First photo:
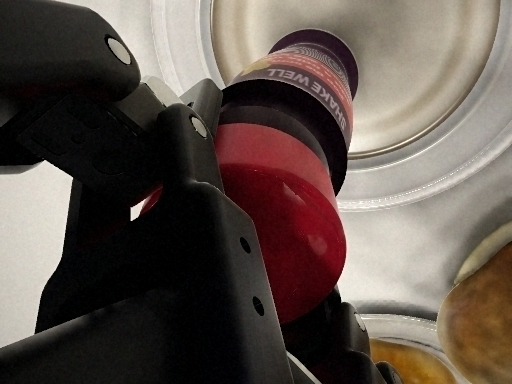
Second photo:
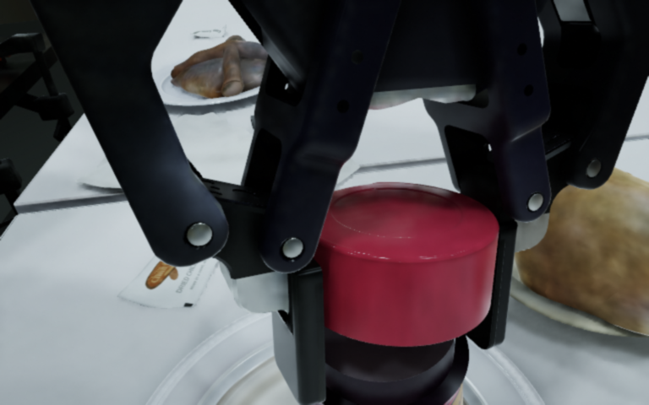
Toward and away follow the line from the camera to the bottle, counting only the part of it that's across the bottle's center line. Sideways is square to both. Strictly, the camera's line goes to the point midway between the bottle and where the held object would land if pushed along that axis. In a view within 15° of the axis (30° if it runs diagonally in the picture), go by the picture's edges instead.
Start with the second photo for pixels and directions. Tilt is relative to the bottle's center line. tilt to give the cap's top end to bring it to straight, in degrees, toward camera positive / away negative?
+14°

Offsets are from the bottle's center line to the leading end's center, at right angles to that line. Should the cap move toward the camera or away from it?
away

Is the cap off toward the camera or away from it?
toward

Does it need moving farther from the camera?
Yes.

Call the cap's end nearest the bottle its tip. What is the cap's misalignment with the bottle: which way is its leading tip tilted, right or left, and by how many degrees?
Left, 3 degrees

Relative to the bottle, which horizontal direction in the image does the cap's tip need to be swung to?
Right

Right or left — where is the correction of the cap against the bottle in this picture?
Left

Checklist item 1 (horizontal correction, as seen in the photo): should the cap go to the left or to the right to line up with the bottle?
Left

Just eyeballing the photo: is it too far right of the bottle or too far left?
It's too far right.
